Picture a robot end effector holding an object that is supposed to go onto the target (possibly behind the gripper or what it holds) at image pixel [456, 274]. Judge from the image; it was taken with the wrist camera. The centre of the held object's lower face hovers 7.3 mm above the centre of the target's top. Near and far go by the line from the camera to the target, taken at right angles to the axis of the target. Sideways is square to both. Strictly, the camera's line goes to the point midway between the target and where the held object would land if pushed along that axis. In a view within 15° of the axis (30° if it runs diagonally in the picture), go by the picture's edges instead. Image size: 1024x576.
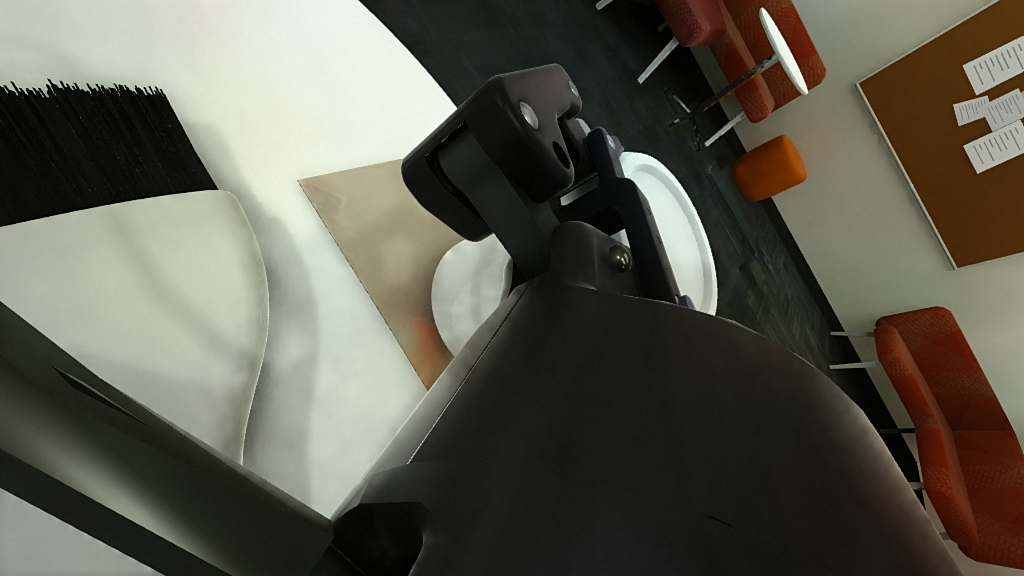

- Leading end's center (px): (494, 306)
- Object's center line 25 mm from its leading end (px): (519, 297)
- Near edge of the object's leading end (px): (440, 340)
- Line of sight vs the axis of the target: 37°
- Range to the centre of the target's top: 23.8 cm
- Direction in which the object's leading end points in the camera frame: [-0.63, 0.26, 0.73]
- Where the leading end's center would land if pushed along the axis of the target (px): (487, 309)
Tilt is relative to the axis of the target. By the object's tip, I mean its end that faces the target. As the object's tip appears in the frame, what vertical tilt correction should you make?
Tip tilted down
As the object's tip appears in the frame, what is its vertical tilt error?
Tip tilted up
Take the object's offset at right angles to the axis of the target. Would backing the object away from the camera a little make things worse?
Yes
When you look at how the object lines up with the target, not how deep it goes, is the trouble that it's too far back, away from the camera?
Yes
